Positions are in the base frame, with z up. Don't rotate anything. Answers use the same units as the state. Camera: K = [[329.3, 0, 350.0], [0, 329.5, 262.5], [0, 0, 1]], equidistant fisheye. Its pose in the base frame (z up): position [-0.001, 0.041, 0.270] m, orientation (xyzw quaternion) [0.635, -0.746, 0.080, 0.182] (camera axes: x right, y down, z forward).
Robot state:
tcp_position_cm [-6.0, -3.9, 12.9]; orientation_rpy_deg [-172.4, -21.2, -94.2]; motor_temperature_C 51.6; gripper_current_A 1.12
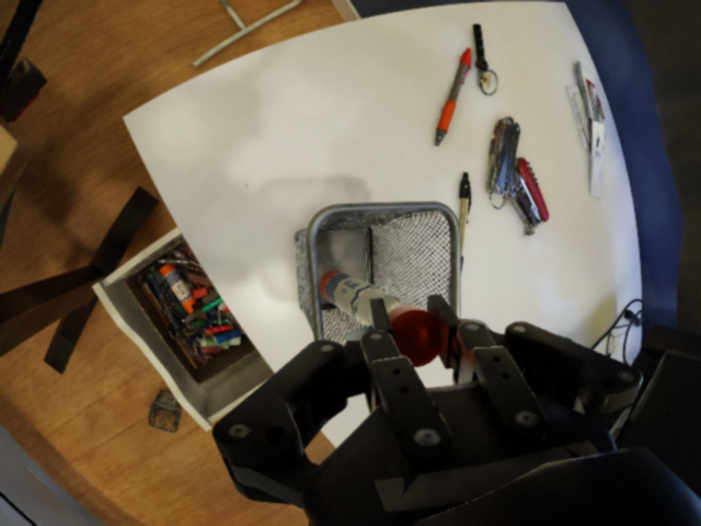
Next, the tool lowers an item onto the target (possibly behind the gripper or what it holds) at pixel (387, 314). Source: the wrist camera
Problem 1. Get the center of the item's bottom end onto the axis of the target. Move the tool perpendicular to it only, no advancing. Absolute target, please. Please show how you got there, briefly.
Now at [-6.0, -3.9, 12.9]
Move by [0.0, -0.5, 0.0]
x: -6.0 + 0.0 = -6.0
y: -3.9 - 0.5 = -4.4
z: 12.9 + 0.0 = 12.9
Final answer: [-6.0, -4.4, 12.9]
